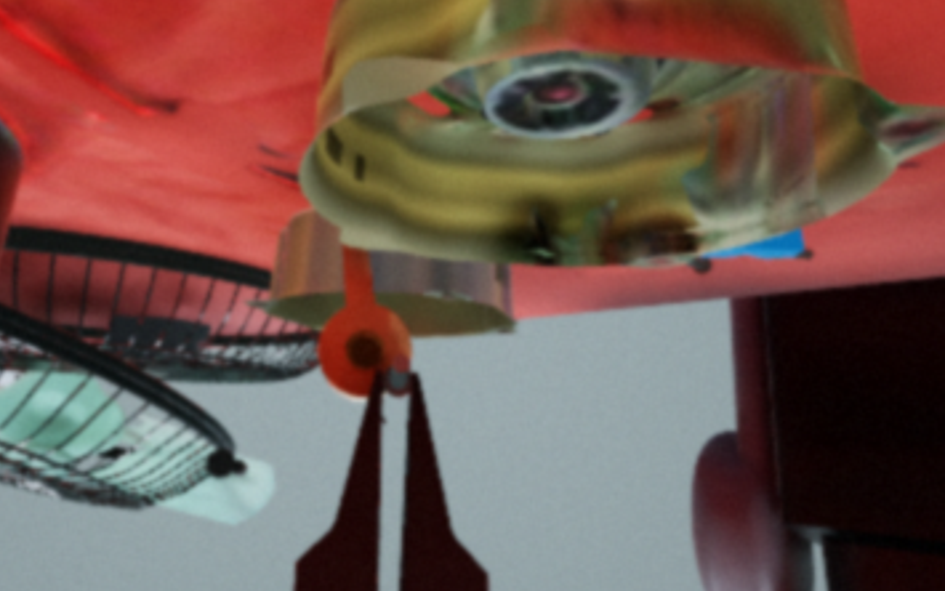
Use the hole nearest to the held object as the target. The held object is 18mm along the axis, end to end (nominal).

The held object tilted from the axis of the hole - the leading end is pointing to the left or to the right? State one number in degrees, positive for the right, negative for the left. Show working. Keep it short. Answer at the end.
Leading end at [397, 383]
10 mm back along its center line: [399, 372]
If it were straight, that would be at [401, 379]
The difference has a component of 1.7 px to the left
At about 5.33 px/mm, that's 1.7 / 5.33 = 0.3 mm
Its tail end leans asin(0.3 / 10) = 2° that way, so its leading end points to the right
Answer: 2

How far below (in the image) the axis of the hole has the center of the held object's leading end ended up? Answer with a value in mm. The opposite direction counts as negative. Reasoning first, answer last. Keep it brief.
Leading end at [397, 383], hole at [365, 349]
Gap along the axis ≈ 0.7 mm
Pushed straight in, it lands at [397, 383]
Its miss has a component of 34.0 px toward the bottom of the picture
Scale that way ≈ 4.98 px/mm
Offset = 34.0 / 4.98 = 6.8 mm
Answer: 6.8

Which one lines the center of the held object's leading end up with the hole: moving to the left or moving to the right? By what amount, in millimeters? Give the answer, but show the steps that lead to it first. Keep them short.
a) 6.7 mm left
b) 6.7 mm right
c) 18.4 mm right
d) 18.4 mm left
Leading end at [397, 383], hole at [365, 349]
Gap along the axis ≈ 0.7 mm
Pushed straight in, it lands at [397, 383]
Its miss has a component of 32.6 px to the right
Scale that way ≈ 4.9 px/mm
Offset = 32.6 / 4.9 = 6.7 mm
Answer: a

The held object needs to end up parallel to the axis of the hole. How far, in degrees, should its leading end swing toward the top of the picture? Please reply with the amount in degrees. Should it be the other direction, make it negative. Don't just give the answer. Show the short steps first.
Leading end at [397, 383]
10 mm back along its center line: [399, 372]
If it were straight, that would be at [401, 379]
The difference has a component of 6.6 px toward the top of the picture
At about 5.45 px/mm, that's 6.6 / 5.45 = 1.2 mm
Its tail end leans asin(1.2 / 10) = 7° that way, so its leading end points toward the bottom of the picture
Answer: 7

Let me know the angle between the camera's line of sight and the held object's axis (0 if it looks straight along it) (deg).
11

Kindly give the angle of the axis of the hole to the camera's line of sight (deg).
7
